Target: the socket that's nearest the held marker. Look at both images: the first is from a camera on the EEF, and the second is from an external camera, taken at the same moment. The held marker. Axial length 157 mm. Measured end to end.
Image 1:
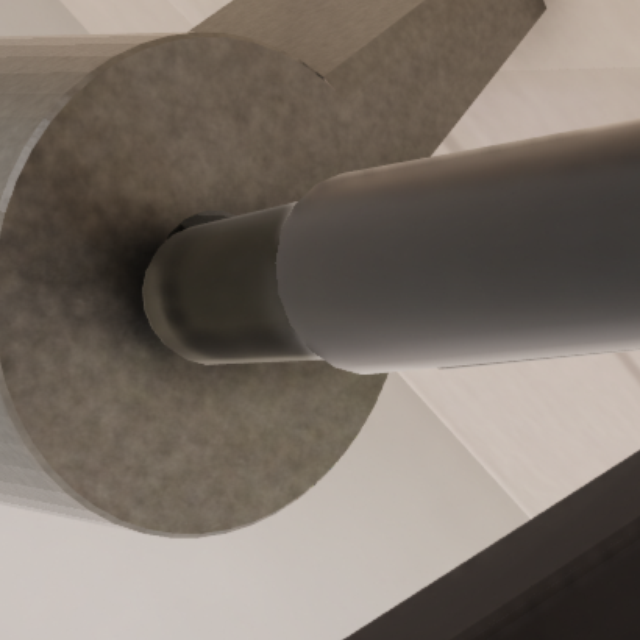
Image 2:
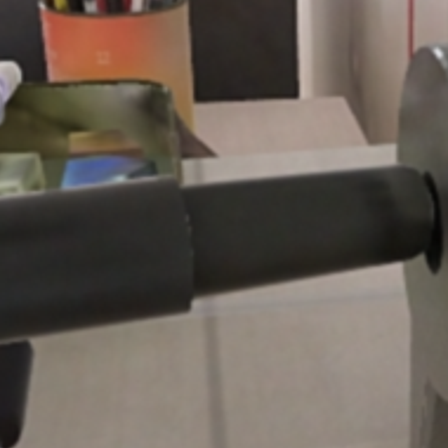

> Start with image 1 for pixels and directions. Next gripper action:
Tilt the held marker's back end 6° toward the bottom of the picture and 11° away from the viewer, pivoting on its leading end. Shift the held marker 1 mm toward the top of the picture and 3 mm away from the viewer. Then push it straight in.
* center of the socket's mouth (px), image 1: (215, 285)
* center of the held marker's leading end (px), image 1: (194, 297)
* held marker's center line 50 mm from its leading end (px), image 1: (482, 258)
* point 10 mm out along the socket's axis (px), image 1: (281, 291)
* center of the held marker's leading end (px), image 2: (422, 208)
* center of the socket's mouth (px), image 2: (430, 222)
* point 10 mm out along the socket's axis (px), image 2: (356, 228)
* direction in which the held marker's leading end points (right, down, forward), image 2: [0.90, -0.12, 0.42]
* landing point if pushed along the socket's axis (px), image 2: (434, 207)
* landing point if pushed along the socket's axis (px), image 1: (184, 296)
